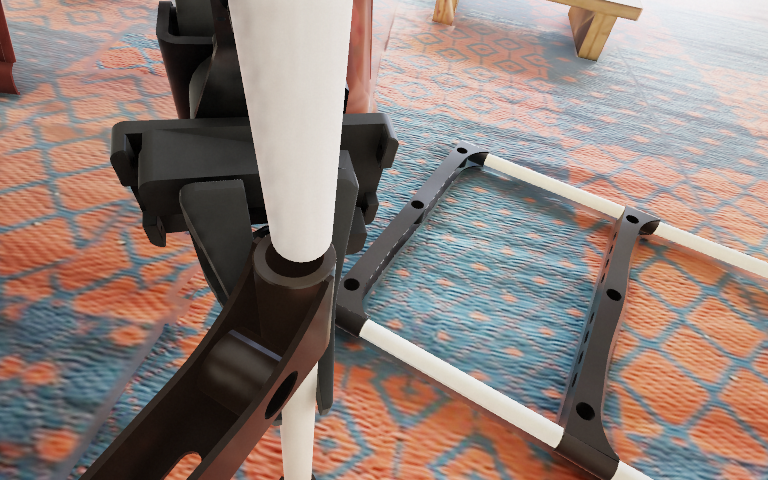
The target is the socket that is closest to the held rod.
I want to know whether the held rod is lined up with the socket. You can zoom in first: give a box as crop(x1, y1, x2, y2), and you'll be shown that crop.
crop(150, 0, 520, 370)
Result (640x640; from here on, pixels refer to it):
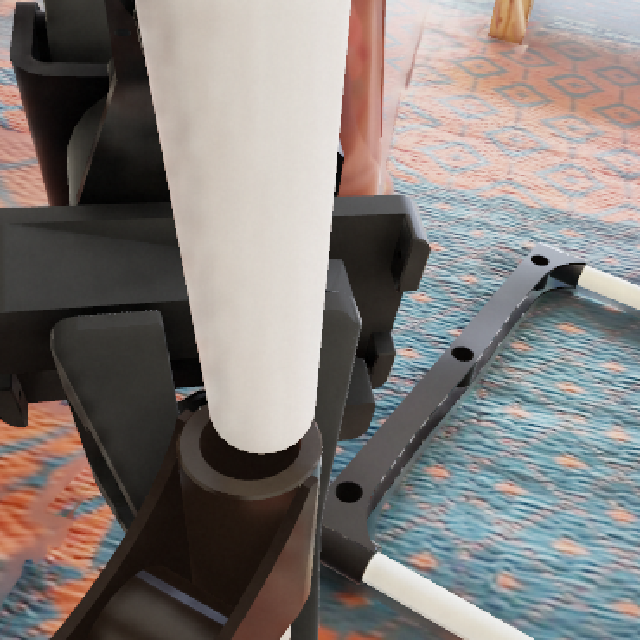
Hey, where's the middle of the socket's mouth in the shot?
[250, 441]
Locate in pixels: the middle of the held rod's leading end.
[262, 405]
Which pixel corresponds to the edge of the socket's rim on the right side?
[301, 441]
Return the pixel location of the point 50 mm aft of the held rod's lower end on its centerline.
[248, 89]
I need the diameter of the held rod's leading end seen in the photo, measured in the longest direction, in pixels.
105 px
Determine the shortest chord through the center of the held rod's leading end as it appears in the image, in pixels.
92 px
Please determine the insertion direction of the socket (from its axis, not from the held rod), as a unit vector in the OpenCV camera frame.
[-0.14, 0.69, 0.71]
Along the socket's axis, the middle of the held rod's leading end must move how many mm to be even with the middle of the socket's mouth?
7.4 mm
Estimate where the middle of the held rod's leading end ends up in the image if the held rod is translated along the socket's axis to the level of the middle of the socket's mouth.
[262, 443]
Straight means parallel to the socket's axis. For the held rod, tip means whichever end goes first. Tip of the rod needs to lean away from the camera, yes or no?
No
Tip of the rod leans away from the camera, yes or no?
Yes
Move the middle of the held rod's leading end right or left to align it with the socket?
left
